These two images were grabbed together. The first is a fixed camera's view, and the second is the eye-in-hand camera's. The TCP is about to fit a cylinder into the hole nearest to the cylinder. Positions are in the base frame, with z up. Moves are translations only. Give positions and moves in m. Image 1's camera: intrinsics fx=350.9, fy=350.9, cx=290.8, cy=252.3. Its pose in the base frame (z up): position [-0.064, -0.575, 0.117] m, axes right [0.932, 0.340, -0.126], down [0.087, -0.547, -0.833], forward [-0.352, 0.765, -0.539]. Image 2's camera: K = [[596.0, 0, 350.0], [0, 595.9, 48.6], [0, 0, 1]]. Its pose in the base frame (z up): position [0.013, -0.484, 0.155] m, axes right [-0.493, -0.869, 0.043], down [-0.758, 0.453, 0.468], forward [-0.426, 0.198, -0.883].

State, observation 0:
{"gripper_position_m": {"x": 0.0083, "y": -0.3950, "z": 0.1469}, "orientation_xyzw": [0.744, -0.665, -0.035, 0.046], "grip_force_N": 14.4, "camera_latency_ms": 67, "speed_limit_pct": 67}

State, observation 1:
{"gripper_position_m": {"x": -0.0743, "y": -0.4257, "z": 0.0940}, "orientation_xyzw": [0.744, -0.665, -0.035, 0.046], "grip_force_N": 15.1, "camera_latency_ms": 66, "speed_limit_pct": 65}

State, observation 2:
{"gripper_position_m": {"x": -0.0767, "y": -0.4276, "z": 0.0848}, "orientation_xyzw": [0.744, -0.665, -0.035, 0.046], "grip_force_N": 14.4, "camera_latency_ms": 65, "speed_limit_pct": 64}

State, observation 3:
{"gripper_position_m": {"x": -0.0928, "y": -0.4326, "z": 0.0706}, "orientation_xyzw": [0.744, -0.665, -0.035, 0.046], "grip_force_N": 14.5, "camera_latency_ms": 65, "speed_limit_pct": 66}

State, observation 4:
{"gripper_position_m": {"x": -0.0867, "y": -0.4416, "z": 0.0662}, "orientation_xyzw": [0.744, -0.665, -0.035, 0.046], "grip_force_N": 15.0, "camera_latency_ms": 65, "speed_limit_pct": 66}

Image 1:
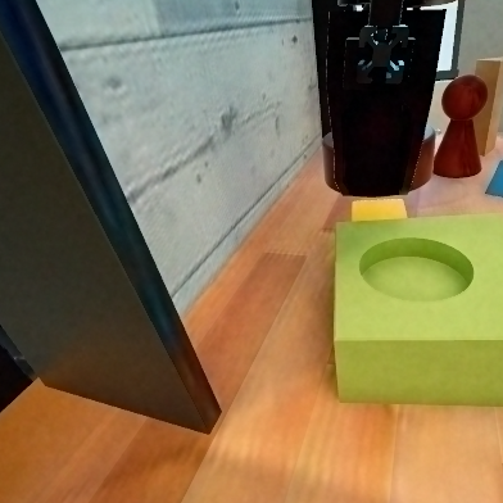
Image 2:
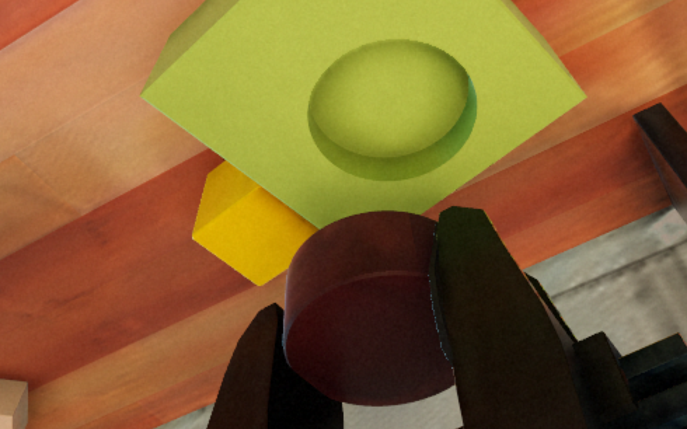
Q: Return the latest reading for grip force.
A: 15.0 N
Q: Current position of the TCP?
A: {"x": -0.0867, "y": -0.4416, "z": 0.0662}
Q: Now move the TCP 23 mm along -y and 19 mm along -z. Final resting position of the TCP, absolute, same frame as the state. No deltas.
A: {"x": -0.0867, "y": -0.4646, "z": 0.0472}
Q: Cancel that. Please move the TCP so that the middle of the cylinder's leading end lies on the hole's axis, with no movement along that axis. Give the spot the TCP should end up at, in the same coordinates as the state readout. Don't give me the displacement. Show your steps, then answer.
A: Now at {"x": -0.0867, "y": -0.4416, "z": 0.0662}
Move by {"x": 0.0167, "y": -0.0156, "z": 0.0000}
x: -0.0867 + 0.0167 = -0.0700
y: -0.4416 - 0.0156 = -0.4572
z: 0.0662 + 0.0000 = 0.0662
So: {"x": -0.0700, "y": -0.4572, "z": 0.0662}
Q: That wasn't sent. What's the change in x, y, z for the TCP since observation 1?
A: {"x": -0.0124, "y": -0.0159, "z": -0.0278}
